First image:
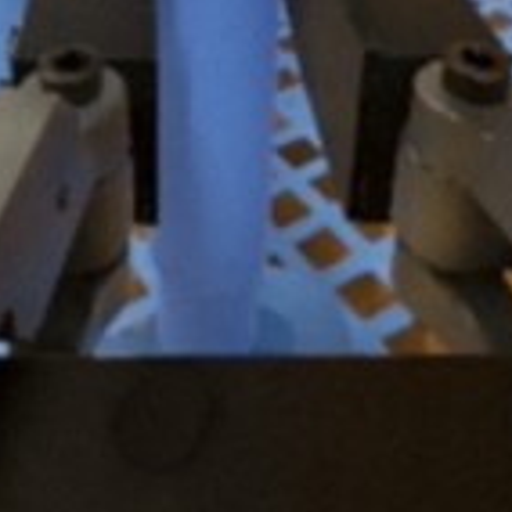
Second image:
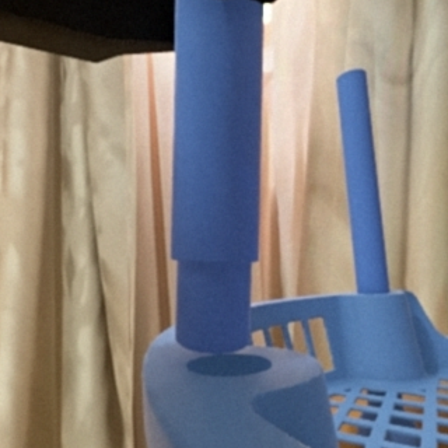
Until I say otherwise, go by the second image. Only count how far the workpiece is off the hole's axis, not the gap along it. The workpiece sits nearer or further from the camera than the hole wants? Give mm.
Further, 6.4 mm.
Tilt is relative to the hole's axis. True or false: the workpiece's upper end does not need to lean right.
true
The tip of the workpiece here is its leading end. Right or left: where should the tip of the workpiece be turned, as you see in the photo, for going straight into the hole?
right
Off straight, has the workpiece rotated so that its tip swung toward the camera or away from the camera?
Away from the camera
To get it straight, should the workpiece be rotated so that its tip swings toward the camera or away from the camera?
Toward the camera
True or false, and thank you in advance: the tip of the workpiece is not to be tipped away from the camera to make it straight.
True
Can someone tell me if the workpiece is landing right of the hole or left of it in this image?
It's landing left of it.
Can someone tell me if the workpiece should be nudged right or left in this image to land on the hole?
It should be nudged right.
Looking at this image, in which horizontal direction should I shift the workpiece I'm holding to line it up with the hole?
To the right.
